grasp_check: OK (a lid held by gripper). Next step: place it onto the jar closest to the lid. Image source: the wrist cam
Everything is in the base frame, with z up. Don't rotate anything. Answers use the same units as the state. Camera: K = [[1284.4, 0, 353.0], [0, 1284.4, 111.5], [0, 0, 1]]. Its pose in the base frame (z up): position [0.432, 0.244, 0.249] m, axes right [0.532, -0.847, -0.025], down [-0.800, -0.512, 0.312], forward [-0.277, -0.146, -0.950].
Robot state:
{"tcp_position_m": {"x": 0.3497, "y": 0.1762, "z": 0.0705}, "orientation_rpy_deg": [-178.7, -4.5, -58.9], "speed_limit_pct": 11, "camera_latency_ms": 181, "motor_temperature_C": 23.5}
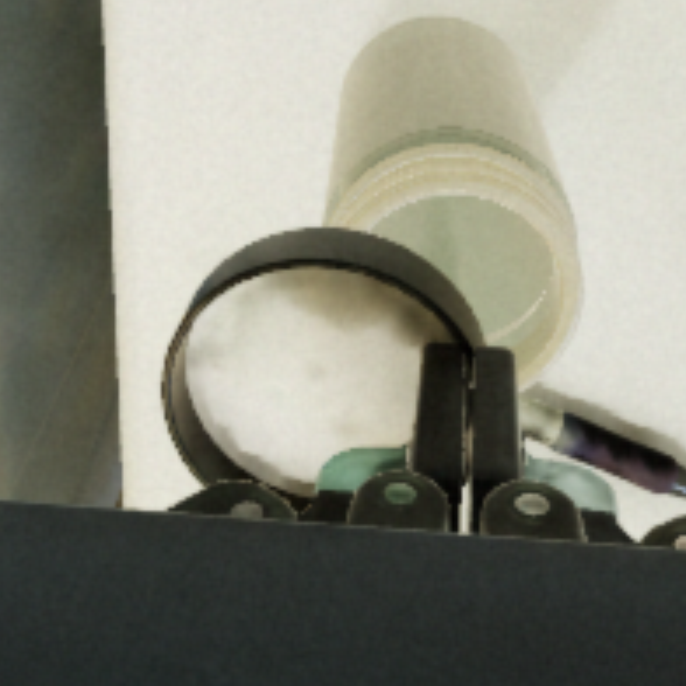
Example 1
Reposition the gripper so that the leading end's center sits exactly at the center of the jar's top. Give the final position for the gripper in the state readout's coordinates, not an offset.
{"x": 0.3676, "y": 0.1638, "z": 0.0629}
